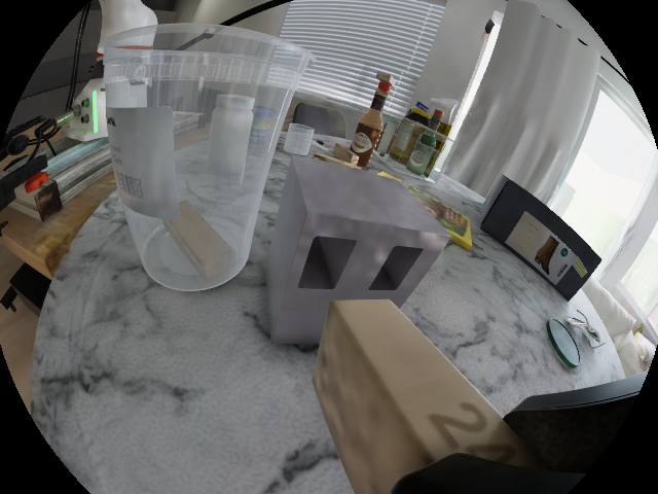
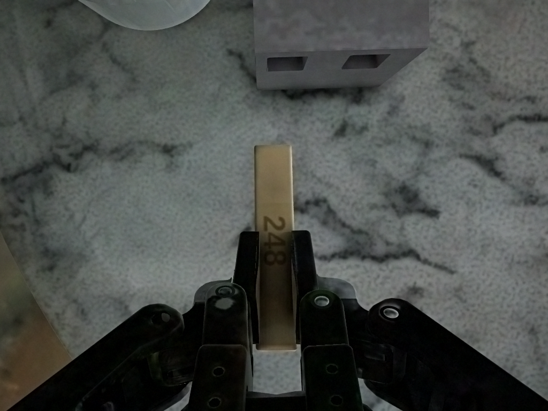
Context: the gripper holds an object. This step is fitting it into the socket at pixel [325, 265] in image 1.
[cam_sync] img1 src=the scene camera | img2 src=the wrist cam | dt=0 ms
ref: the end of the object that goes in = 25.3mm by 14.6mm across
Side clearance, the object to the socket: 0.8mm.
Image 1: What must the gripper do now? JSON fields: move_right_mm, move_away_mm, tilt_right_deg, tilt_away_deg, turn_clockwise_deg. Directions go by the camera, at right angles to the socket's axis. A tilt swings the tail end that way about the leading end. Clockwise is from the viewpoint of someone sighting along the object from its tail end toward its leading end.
{"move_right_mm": 0.3, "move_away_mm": 14.0, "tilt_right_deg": -8, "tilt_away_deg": 19, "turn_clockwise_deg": 2}
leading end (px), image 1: [347, 343]
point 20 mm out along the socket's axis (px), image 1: [338, 308]
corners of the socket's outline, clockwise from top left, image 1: [314, 235], [357, 240], [334, 289], [297, 288]
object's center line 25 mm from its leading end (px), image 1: [398, 435]
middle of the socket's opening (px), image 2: [286, 64]
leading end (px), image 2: [273, 156]
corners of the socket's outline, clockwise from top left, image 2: [267, 57], [308, 56], [302, 70], [266, 71]
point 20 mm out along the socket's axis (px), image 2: [287, 112]
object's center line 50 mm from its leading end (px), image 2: [274, 281]
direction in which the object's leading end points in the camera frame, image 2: [-0.01, -0.96, 0.30]
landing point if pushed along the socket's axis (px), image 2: [269, 58]
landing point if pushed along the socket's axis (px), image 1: [316, 238]

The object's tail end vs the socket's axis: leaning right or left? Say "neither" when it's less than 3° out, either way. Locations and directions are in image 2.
neither

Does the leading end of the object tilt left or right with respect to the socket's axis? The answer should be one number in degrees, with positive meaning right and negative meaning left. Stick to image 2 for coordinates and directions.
+1

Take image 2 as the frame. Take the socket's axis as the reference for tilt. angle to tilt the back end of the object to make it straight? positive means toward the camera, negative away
-20°

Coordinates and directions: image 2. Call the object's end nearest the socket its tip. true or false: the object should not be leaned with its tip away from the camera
true
